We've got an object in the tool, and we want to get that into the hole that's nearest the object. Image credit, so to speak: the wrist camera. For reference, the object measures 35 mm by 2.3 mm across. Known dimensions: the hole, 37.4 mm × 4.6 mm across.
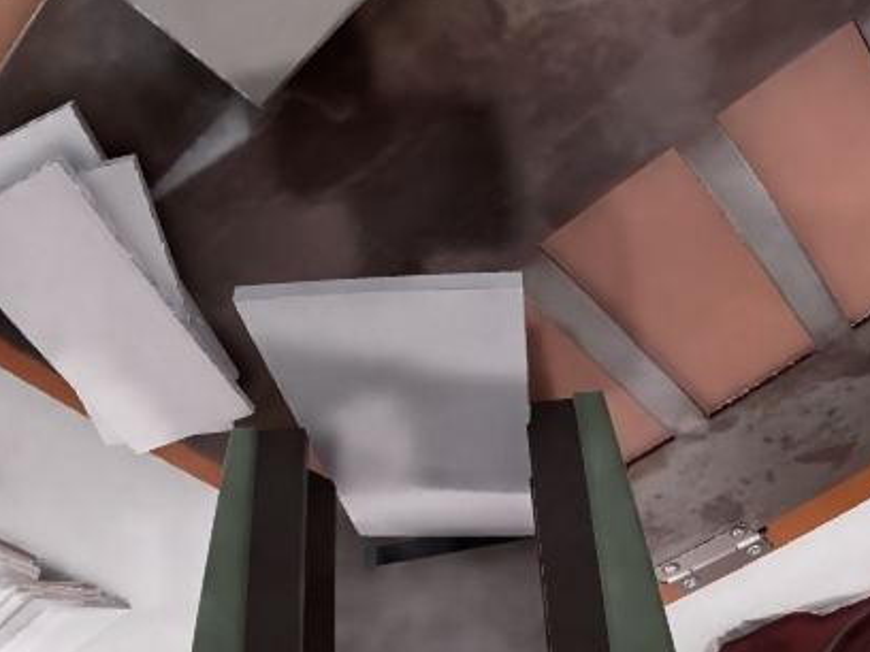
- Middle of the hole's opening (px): (464, 540)
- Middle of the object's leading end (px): (446, 530)
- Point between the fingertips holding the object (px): (422, 450)
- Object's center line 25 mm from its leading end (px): (429, 474)
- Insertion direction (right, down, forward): [0.23, 0.65, 0.72]
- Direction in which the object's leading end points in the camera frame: [0.12, 0.49, 0.86]
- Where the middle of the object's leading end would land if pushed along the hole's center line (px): (452, 544)
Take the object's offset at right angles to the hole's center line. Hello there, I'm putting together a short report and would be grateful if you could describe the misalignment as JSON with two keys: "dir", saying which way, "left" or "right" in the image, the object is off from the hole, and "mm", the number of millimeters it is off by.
{"dir": "left", "mm": 2.6}
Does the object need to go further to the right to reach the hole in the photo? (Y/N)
Y
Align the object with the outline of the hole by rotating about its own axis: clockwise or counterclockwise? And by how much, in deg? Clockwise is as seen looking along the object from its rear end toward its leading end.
9 deg counterclockwise
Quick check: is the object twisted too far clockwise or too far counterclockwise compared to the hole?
clockwise
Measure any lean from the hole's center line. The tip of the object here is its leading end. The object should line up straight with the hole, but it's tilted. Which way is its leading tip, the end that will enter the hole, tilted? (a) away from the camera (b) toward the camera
a
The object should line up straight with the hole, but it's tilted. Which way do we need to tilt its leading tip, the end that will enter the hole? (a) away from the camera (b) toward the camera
b
